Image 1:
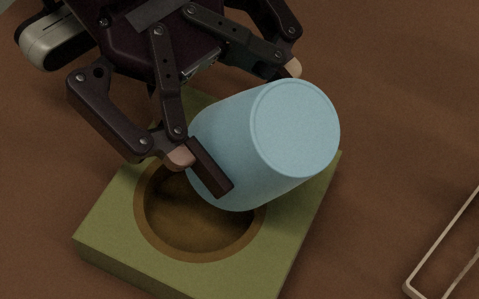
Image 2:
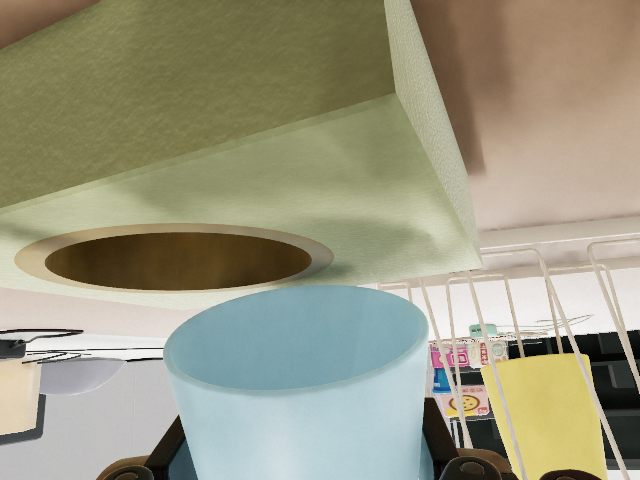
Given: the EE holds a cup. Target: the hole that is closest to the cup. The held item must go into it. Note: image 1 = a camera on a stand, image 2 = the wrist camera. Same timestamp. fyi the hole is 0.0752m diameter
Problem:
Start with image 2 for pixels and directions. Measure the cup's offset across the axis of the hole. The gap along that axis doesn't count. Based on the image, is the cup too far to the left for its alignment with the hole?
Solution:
No
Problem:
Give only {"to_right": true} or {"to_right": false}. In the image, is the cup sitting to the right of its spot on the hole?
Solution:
{"to_right": true}
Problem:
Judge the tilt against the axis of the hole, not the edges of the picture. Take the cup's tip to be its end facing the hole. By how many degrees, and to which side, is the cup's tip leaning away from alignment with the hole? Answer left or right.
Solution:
6 degrees, left
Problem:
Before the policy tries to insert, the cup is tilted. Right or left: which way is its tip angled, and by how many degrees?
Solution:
Left, 6 degrees
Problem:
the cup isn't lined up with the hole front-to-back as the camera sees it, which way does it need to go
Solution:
back, away from the camera
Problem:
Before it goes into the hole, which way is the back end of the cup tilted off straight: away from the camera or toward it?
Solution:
The back end is tilted 27° away from the camera.
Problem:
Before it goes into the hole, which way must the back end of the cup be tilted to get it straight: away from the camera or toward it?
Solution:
The back end must be tilted 27° toward the camera.
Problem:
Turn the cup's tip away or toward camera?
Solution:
away
